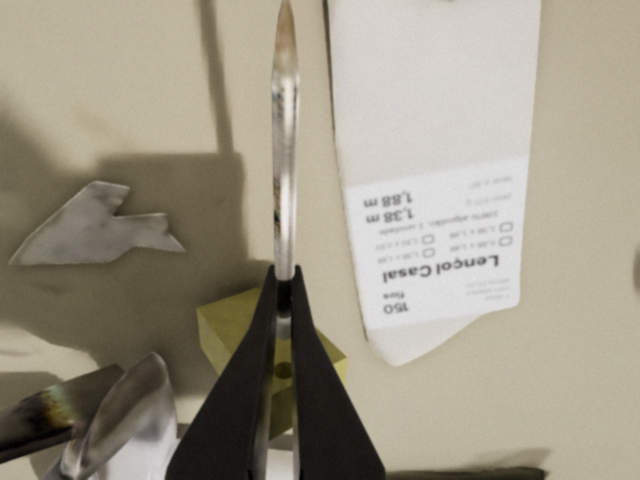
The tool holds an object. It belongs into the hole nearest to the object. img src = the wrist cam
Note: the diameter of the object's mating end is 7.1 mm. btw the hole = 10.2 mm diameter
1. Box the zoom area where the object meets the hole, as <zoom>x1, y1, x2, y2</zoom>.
<zoom>190, 260, 350, 420</zoom>
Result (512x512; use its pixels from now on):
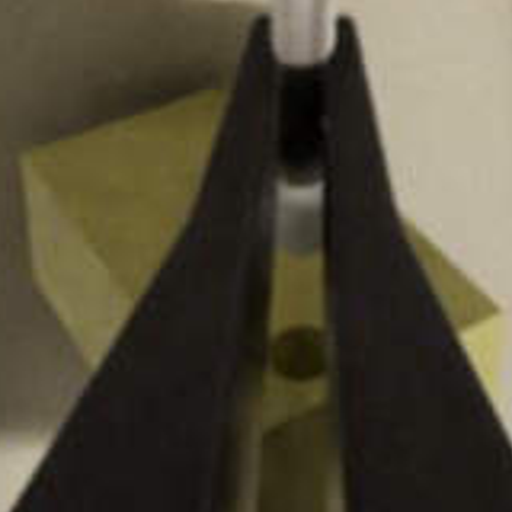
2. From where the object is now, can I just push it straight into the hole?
No. Swing the object's back end 13 degrees away from the camera, pivoting on its leading end. Then push it straight in.
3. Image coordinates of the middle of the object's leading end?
[301, 234]
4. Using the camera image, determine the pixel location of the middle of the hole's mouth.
[302, 352]
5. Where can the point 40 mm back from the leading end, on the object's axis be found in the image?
[302, 19]
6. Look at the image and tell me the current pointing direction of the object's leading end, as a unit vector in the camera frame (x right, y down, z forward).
[-0.06, 0.74, 0.67]
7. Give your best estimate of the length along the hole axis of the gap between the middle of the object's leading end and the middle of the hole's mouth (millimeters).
22 mm
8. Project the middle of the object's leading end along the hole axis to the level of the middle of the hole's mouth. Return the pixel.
[299, 356]
